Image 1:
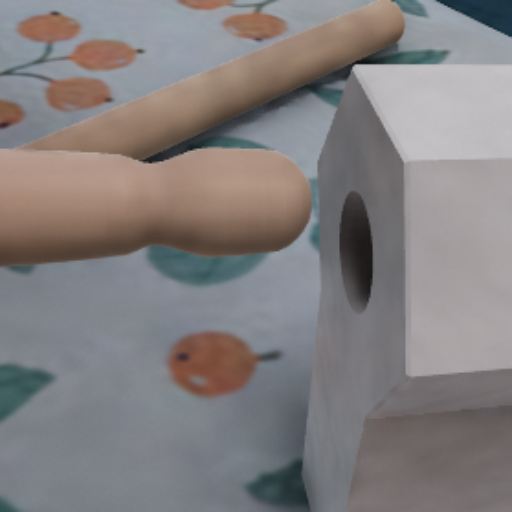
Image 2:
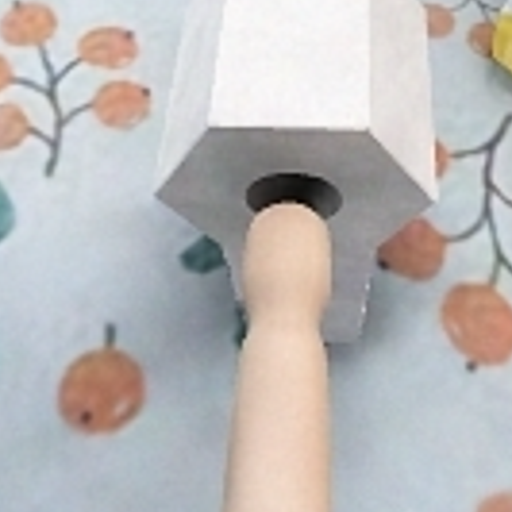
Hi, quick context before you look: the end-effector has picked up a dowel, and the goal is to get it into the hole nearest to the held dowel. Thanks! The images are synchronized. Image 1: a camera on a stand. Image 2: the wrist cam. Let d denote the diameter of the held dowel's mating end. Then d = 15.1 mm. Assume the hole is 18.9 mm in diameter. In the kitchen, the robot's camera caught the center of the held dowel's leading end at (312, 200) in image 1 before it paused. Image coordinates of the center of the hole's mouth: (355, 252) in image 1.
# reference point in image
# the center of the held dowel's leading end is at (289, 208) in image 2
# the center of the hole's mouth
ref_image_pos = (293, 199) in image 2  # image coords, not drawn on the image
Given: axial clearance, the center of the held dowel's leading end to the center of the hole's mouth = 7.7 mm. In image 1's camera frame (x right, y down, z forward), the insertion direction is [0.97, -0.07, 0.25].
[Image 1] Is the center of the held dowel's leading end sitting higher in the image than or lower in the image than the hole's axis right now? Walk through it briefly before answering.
Leading end at (312, 200), hole at (355, 252)
Gap along the axis ≈ 7.7 mm
Pushed straight in, it lands at (363, 198)
Its miss has a component of 53.6 px toward the top of the picture
Scale that way ≈ 6.69 px/mm
Offset = 53.6 / 6.69 = 8.0 mm
Answer: higher
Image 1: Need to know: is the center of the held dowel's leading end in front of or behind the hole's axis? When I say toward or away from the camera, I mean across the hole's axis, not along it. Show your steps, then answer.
Image 1: leading end at (312, 200), hole at (355, 252)
Image 2: leading end at (289, 208), hole at (293, 199)
Let g be the gap along the axis, d the offset away from image 1's camera, and s the offset downward in image 1
s ≈ -8.0 mm
In image 1 it looks 5.9 mm out along the axis: 0.96 g + 0.27 d + 0.01 s = 5.9
In image 2 it looks -0.6 mm across the axis (right is positive): -0.78 d + 0.63 s = -0.6
Solving: g = 7.8 mm, d = -5.7 mm
Answer: in front
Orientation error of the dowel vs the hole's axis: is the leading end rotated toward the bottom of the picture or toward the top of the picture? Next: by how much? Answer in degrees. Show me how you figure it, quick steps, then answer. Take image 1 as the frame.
Leading end at (312, 200)
30 mm back along its center line: (97, 205)
If it were straight, that would be at (97, 207)
The difference has a component of 1.7 px toward the top of the picture
At about 7.43 px/mm, that's 1.7 / 7.43 = 0.2 mm
Its back end leans asin(0.2 / 30) = 0° that way
Answer: 0°
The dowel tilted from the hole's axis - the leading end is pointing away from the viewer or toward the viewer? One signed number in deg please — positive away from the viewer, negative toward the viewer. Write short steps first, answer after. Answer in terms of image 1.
If it were straight, the dowel would be seen about 77° from end-on
It's seen about 76° from end-on
Its back end leans 77 - 76 = 1° toward the viewer, so its leading end points away from the viewer
Answer: 1
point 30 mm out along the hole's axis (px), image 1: (157, 262)
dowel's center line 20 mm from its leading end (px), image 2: (284, 313)
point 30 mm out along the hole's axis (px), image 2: (284, 351)
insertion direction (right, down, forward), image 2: [0.05, -0.76, 0.65]
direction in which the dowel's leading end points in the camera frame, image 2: [0.03, -0.74, 0.67]
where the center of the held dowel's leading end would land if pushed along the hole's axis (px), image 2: (291, 171)
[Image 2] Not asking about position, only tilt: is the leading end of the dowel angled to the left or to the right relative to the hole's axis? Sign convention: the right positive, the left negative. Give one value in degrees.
-1
